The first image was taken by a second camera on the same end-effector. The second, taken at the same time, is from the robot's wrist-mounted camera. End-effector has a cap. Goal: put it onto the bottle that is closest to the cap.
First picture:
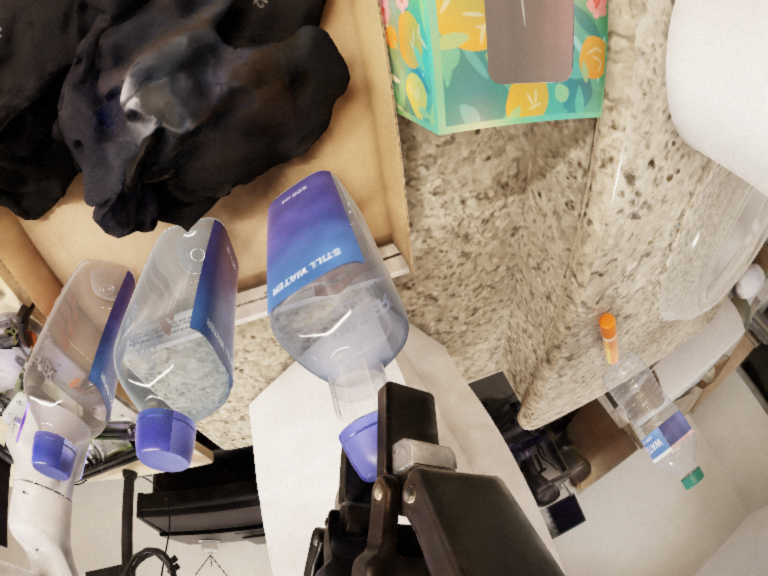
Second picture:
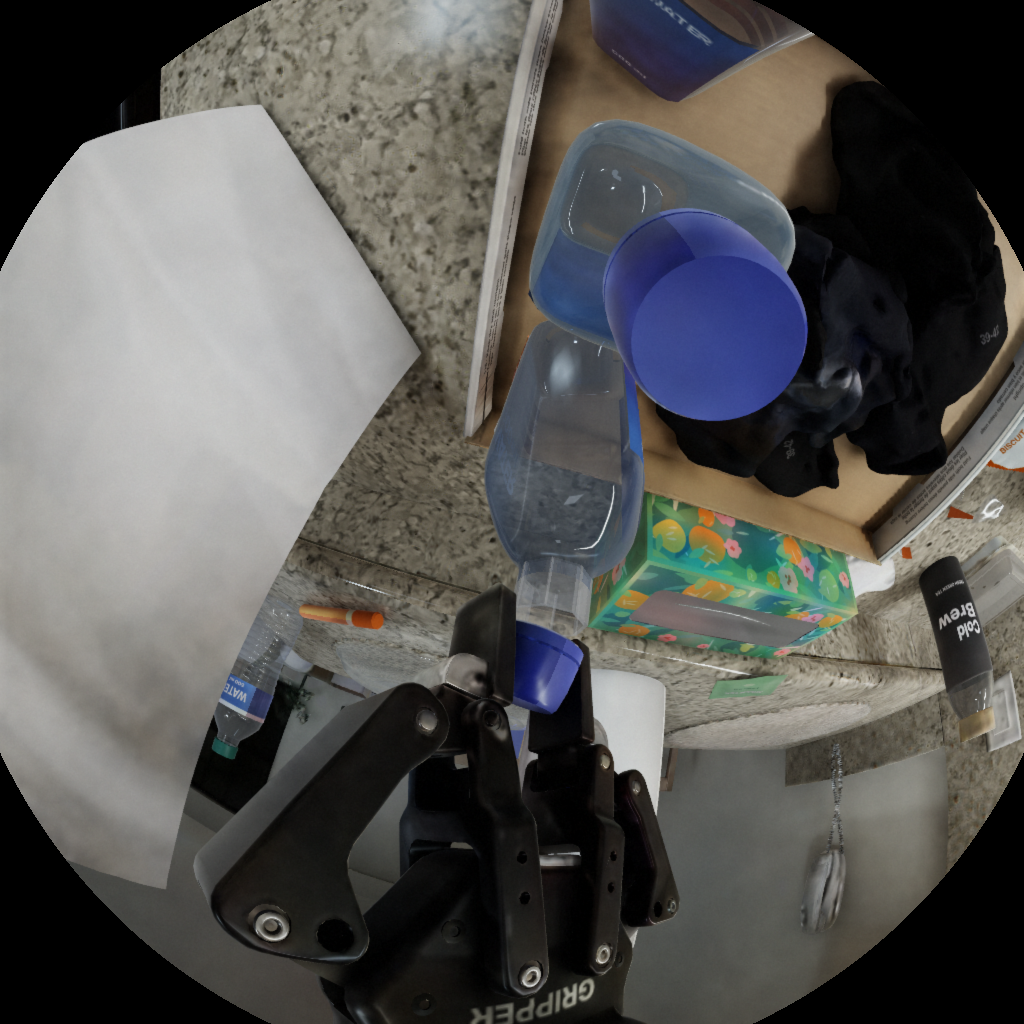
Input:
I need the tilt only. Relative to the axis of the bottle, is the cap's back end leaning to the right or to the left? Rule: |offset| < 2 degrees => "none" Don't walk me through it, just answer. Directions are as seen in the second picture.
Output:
left
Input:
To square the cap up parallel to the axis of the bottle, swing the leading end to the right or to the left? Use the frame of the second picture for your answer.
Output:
left
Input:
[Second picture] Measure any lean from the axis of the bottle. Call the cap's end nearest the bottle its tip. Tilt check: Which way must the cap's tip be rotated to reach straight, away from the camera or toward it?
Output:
The tip must be rotated 6° away from the camera.
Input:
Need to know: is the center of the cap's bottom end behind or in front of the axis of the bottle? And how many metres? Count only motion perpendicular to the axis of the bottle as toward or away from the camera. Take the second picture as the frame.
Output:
behind, 0.001 m
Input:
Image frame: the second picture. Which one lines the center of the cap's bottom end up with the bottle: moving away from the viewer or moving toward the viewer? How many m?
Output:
toward, 0.001 m
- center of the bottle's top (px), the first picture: [365, 410]
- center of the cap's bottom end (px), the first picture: [373, 422]
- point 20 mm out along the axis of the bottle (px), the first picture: [377, 453]
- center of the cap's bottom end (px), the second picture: [537, 638]
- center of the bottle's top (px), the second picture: [547, 621]
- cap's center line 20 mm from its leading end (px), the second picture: [514, 695]
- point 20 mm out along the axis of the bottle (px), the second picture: [537, 680]
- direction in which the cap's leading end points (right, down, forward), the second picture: [0.37, -0.78, 0.52]
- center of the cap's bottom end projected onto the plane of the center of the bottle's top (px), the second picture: [540, 622]
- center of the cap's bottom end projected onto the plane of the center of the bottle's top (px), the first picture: [370, 411]
